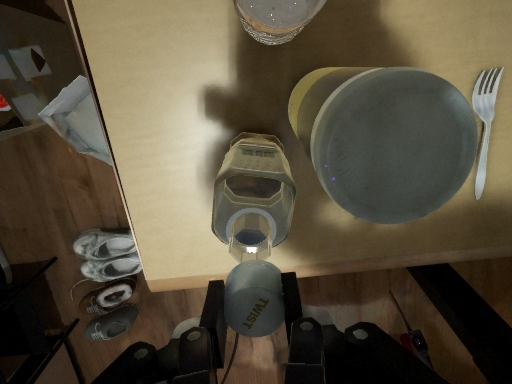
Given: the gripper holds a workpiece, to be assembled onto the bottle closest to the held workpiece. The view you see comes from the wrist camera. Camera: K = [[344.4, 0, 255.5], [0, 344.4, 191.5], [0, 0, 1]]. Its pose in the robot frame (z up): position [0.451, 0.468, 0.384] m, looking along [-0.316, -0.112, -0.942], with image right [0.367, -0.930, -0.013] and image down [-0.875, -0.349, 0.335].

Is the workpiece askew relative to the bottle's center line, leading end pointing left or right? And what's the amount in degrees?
0 degrees

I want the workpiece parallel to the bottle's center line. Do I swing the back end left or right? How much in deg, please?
0 degrees

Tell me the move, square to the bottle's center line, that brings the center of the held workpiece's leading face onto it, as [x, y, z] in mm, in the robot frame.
[8.5, 6.8, 0.0]

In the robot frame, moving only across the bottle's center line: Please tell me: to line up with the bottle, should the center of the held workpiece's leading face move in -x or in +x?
+x

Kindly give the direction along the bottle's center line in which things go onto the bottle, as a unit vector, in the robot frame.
[0.00, 0.00, -1.00]

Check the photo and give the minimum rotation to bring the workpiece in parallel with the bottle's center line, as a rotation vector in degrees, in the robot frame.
[0, -1, 0]

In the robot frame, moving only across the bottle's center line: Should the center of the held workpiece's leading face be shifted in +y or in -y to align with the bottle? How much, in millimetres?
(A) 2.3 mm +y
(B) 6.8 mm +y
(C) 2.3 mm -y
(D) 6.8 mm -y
B

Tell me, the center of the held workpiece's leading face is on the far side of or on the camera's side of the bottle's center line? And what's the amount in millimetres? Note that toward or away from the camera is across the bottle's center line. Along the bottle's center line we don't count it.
far side, 10.3 mm

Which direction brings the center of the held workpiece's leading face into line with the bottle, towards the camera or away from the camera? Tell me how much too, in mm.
towards, 10.3 mm

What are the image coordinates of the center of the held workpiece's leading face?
(255, 286)

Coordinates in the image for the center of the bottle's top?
(250, 246)

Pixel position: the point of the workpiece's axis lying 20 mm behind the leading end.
(254, 311)

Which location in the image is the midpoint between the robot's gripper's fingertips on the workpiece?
(255, 291)

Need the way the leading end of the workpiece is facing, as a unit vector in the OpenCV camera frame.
[0.01, -0.32, 0.95]

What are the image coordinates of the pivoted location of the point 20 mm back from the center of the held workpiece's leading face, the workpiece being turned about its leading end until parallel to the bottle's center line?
(254, 311)

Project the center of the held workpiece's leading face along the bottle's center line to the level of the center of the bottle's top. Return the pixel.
(255, 262)
